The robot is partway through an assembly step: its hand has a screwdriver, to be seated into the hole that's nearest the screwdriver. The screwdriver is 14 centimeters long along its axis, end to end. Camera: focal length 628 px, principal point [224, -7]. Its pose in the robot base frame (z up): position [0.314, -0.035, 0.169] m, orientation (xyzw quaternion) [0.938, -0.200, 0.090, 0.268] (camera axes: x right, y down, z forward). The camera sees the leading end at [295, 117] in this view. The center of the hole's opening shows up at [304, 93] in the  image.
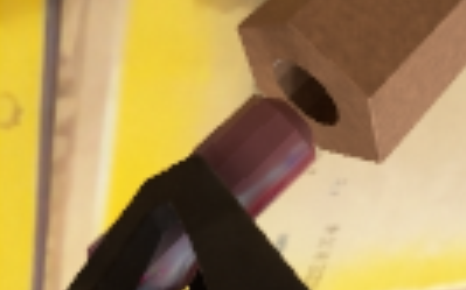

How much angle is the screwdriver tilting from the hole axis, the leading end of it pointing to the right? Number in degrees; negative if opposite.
1.8

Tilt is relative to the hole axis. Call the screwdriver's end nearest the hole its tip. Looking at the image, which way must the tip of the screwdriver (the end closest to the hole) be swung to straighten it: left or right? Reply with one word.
left

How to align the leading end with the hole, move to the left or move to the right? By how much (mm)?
Left, 2.5 mm

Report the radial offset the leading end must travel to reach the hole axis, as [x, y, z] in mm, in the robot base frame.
[-2.8, -3.9, -6.0]

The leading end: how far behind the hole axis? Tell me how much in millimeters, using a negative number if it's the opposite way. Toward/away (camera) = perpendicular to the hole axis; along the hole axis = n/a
-7.3

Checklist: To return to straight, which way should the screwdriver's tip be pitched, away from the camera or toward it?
The tip should be pitched 7.9° away from the camera.

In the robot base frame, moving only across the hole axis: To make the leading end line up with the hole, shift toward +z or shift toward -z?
-z
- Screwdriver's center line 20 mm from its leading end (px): [232, 177]
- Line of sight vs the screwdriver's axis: 76.5 deg
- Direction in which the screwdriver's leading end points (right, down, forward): [0.74, -0.61, 0.28]
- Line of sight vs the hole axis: 66.4 deg
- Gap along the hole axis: 9.4 mm
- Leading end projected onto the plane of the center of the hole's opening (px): [320, 91]
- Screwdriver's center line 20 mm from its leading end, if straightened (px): [235, 177]
